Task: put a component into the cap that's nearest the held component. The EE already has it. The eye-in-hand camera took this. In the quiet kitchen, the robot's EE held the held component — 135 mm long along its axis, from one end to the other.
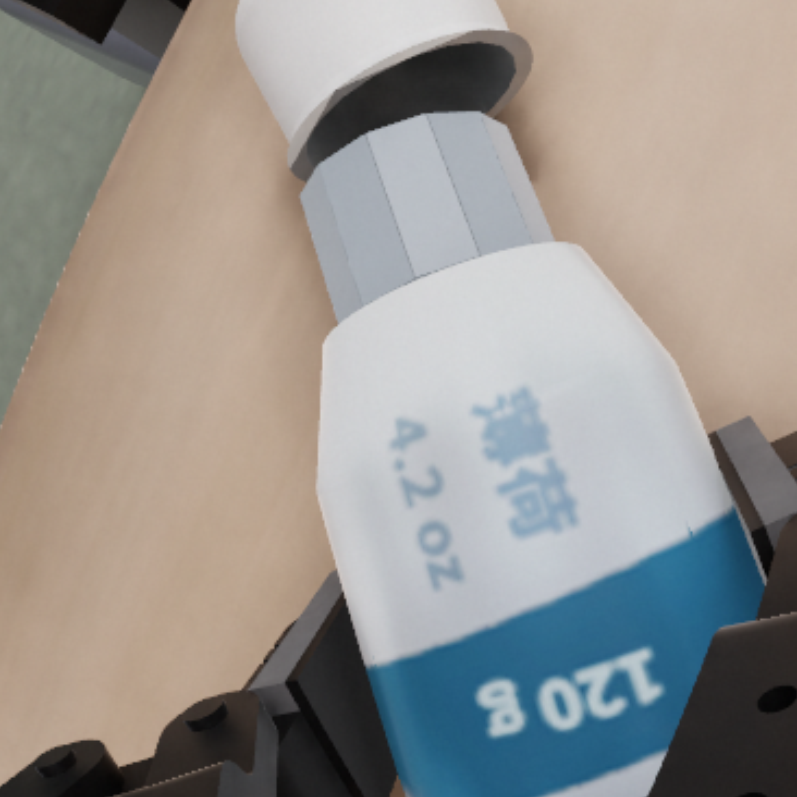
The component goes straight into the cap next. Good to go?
No. Tilt the component's tail end 6° right and 5° away from the camera, pivoting on its leading end. Move the component 0.48 cm right and 0.32 cm toward the camera. Then guide it straight in.
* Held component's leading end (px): [406, 171]
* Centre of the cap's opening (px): [413, 113]
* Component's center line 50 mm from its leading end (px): [523, 497]
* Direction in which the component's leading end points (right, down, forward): [-0.31, -0.86, 0.41]
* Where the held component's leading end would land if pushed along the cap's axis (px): [388, 135]
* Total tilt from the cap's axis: 8°
